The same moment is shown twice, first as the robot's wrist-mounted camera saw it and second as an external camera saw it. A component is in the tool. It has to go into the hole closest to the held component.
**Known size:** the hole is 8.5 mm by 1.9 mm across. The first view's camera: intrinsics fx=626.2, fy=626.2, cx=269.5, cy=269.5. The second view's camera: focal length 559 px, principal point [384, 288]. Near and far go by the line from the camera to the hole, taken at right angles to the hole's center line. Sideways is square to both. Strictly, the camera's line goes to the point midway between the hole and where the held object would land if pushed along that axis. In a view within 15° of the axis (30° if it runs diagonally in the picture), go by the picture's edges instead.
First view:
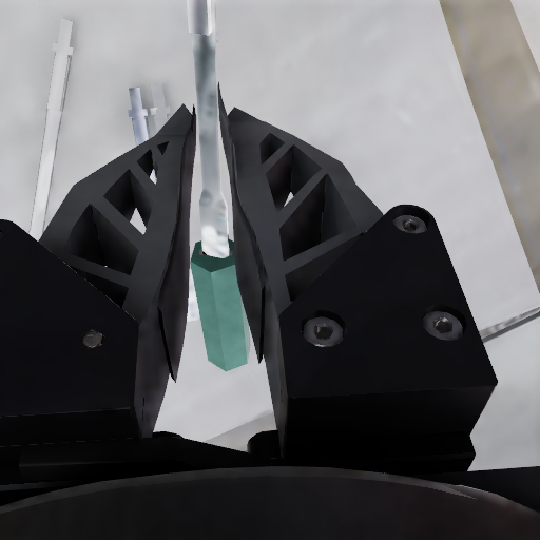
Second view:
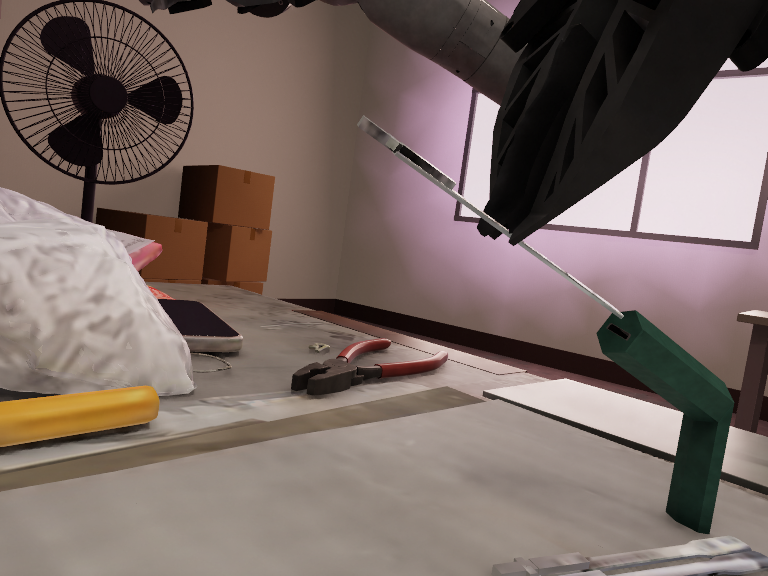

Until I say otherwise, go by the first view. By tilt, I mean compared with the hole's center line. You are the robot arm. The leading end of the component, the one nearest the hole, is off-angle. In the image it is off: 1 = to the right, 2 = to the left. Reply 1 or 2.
2
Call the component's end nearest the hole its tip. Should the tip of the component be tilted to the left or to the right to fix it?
The tip should be tilted to the right.
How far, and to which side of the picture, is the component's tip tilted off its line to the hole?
3.4° to the left
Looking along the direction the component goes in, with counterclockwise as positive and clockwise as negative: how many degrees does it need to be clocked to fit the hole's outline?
9.6°
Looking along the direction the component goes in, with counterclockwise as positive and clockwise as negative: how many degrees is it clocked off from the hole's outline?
-9.6°
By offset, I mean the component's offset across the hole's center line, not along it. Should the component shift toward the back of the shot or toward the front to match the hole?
Toward the back
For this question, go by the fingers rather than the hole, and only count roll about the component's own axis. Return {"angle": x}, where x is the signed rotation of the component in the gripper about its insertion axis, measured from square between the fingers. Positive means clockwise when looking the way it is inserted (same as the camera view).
{"angle": 21.3}
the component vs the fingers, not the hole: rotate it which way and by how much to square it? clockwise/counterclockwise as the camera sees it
counterclockwise, 21.3°
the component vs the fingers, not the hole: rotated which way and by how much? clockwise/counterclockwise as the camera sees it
clockwise, 21.3°
